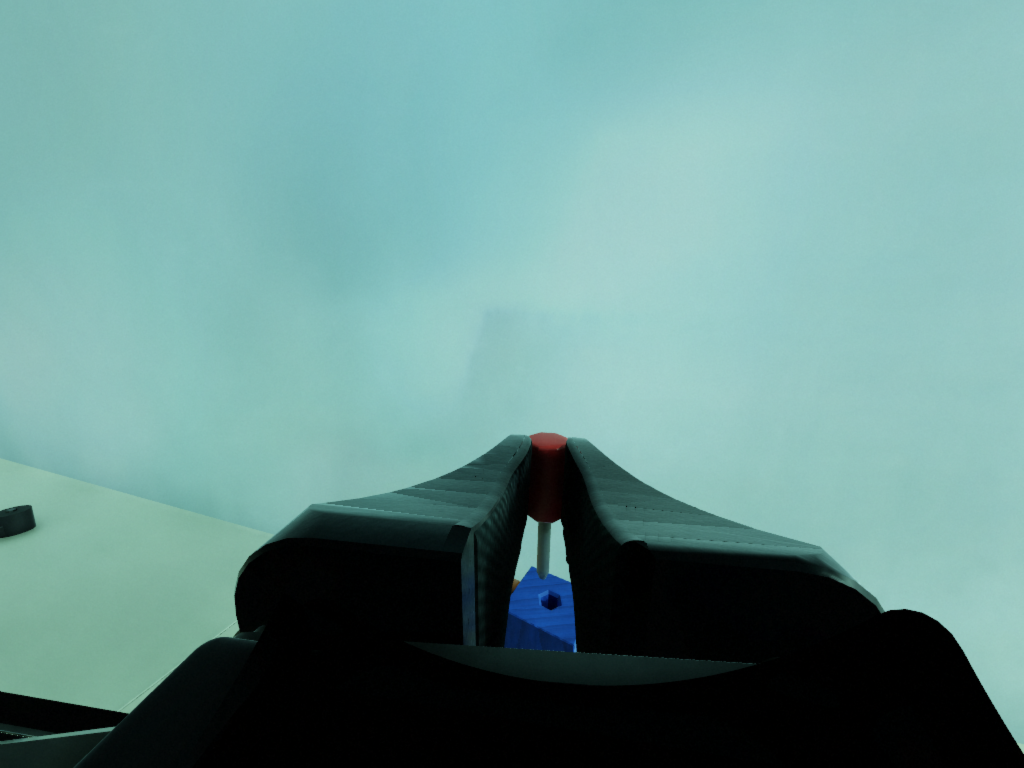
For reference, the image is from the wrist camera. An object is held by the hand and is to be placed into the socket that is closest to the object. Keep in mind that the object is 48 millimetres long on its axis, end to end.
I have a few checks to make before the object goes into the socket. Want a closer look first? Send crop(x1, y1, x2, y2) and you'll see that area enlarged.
crop(430, 480, 610, 660)
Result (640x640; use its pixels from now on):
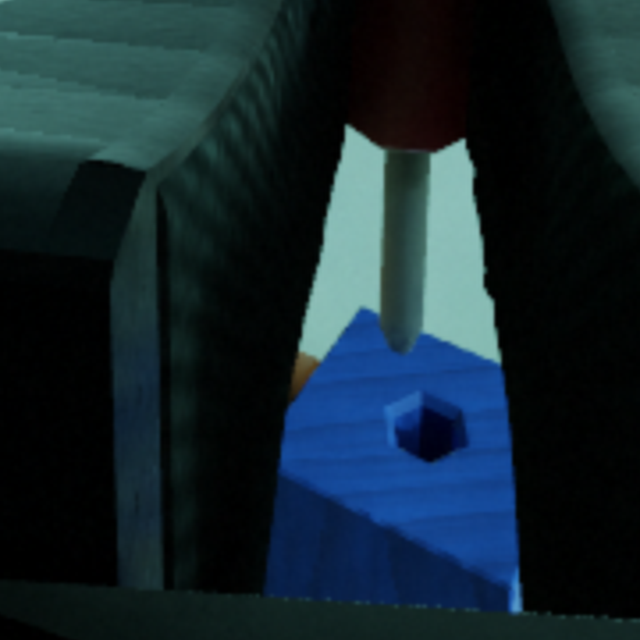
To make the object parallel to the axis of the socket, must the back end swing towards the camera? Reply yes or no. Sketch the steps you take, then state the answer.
Lower end at [400, 347]
30 mm back along its center line: [411, 50]
If it were straight, that would be at [414, 43]
The difference has a component of 7.3 px towards the camera
At about 5.58 px/mm, that's 7.3 / 5.58 = 1.3 mm
Its back end leans asin(1.3 / 30) = 2° that way, so its lower end points away from the camera
Final answer: No
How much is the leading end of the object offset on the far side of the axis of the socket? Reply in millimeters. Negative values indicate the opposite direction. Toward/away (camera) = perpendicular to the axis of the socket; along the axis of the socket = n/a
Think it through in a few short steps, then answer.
Lower end at [400, 347], socket at [426, 426]
Gap along the axis ≈ 6.4 mm
Pushed straight in, it lands at [397, 408]
Its miss has a component of 14.1 px away from the camera
Scale that way ≈ 8.68 px/mm
Offset = 14.1 / 8.68 = 1.6 mm
Final answer: 1.6
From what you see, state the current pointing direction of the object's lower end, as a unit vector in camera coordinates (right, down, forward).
[-0.01, 0.98, 0.20]
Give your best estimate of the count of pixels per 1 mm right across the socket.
11.1
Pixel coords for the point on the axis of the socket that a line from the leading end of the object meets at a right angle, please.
[430, 364]
